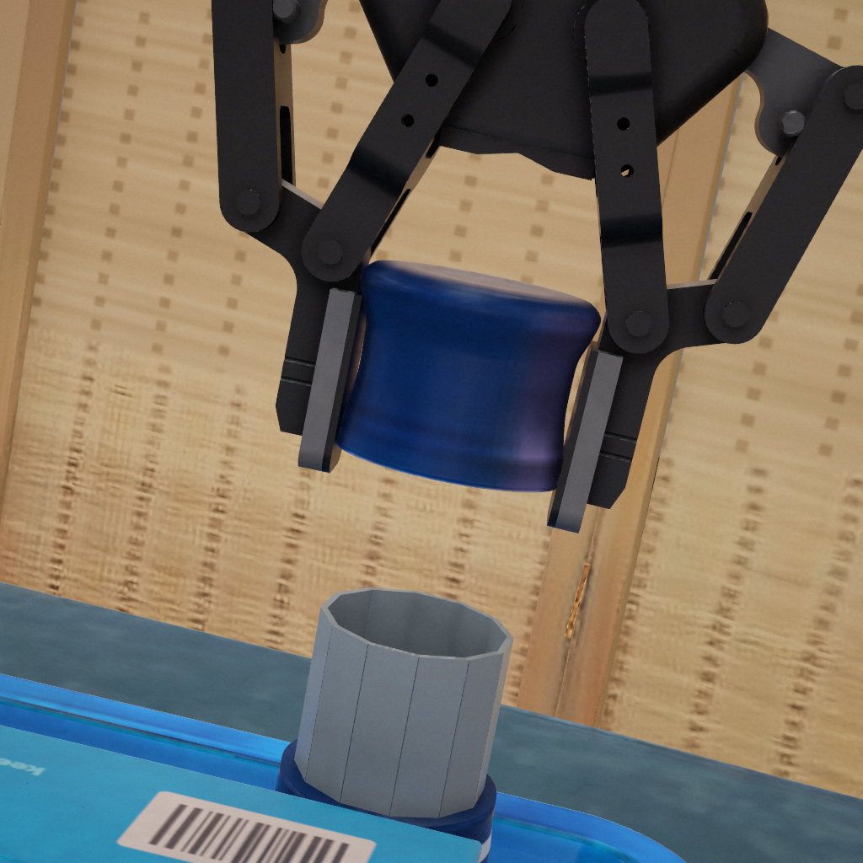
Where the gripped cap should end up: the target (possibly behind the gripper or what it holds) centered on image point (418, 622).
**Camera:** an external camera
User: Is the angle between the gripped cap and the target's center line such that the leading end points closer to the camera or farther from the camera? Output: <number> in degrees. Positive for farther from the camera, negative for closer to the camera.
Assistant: -5

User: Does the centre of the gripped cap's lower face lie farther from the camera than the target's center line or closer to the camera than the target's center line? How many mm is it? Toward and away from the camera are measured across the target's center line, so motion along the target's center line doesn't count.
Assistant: farther, 4.8 mm

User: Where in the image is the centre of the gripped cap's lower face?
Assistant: (447, 462)

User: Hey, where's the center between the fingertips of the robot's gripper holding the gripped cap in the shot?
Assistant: (444, 471)

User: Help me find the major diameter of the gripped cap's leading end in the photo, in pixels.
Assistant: 227 px

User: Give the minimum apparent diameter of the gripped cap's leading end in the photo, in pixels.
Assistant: 38 px

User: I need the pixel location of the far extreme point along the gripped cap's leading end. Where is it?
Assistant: (450, 445)

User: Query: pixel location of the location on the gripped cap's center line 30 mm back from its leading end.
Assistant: (476, 320)

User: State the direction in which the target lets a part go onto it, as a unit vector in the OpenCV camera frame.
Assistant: [-0.18, 0.96, 0.23]

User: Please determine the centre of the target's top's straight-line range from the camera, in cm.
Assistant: 40.0 cm

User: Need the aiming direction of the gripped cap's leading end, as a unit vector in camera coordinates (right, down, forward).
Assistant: [-0.19, 0.97, 0.15]

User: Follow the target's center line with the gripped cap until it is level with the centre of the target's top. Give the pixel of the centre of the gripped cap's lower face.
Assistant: (419, 614)

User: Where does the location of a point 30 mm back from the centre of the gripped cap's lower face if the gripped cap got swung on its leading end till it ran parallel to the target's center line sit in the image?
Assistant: (473, 321)
